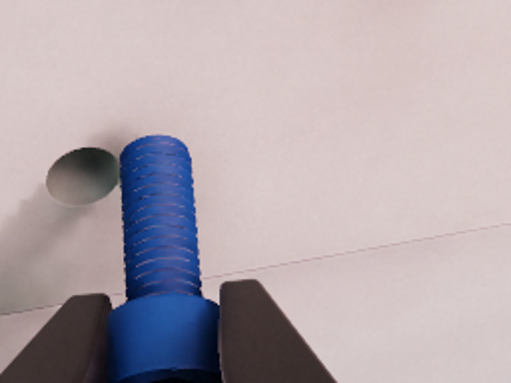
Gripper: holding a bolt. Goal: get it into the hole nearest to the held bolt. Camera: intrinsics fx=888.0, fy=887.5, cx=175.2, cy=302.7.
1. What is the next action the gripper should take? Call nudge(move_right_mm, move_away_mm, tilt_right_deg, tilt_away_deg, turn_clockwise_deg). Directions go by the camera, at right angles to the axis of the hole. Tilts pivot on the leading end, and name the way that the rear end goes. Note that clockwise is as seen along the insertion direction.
nudge(-8.7, 4.5, 16, -11, 0)
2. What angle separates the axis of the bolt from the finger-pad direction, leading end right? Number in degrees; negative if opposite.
-1
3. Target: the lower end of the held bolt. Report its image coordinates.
[155, 156]
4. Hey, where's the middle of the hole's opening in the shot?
[83, 178]
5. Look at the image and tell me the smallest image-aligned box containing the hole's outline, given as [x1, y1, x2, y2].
[47, 148, 119, 206]
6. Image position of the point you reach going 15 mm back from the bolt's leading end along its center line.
[162, 273]
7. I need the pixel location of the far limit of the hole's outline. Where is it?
[94, 202]
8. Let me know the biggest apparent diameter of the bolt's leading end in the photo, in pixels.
72
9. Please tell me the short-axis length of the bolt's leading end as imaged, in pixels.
42
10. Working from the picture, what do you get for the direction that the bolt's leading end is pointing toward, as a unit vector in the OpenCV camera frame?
[-0.06, -0.90, 0.43]
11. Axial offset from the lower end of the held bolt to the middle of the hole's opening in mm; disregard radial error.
5.8 mm
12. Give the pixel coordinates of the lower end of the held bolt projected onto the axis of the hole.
[95, 210]
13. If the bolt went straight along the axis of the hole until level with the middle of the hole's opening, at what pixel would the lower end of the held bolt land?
[141, 124]
